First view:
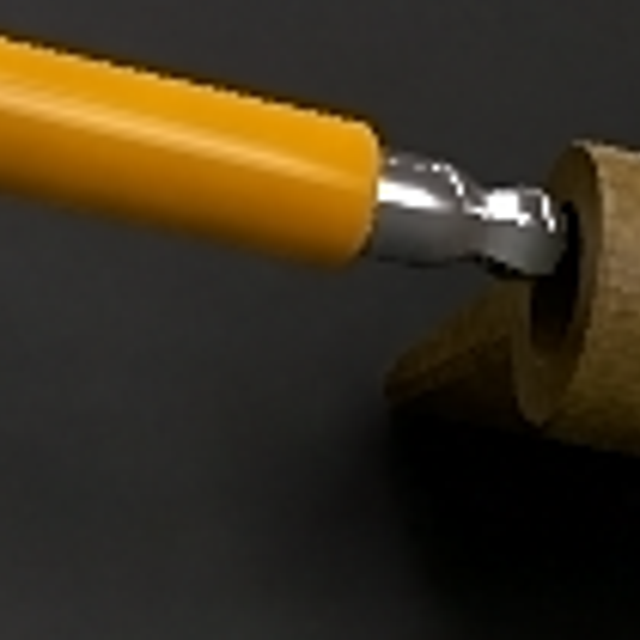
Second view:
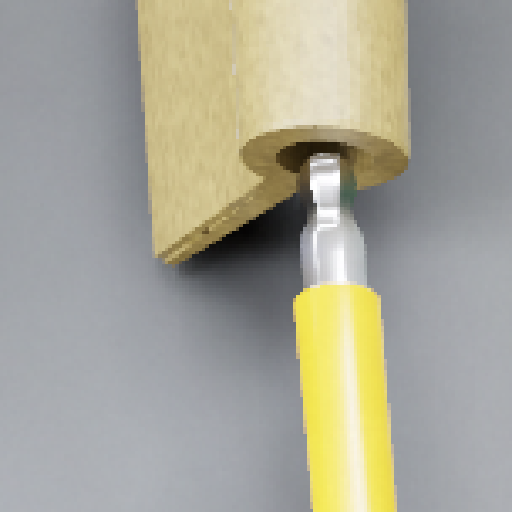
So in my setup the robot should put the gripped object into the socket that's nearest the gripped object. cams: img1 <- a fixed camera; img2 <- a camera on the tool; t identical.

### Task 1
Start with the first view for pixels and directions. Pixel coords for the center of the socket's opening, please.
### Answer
[555, 282]
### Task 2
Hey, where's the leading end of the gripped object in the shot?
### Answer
[554, 242]
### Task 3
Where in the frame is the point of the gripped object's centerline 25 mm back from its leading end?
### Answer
[106, 140]
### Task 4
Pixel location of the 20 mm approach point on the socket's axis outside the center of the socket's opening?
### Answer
[195, 207]
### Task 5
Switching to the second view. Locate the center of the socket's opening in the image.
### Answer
[324, 160]
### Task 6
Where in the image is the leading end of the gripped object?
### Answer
[324, 160]
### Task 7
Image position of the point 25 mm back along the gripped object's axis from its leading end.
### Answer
[351, 460]
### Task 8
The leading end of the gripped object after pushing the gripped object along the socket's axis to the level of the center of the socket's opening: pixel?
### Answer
[324, 147]
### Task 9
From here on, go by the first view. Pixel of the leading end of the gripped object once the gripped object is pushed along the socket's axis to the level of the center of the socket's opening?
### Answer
[573, 246]
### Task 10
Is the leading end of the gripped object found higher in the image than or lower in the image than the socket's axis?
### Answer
higher
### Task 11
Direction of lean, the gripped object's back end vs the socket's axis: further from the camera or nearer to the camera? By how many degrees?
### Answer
nearer, 5.5 degrees
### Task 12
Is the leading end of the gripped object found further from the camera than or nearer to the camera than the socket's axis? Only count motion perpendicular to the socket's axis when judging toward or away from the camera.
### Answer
nearer
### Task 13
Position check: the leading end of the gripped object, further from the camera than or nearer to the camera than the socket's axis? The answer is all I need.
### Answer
nearer
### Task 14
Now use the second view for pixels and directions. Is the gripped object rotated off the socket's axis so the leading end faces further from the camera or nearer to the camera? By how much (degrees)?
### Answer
further, 4.6 degrees
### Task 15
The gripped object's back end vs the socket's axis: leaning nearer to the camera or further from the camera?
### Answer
nearer
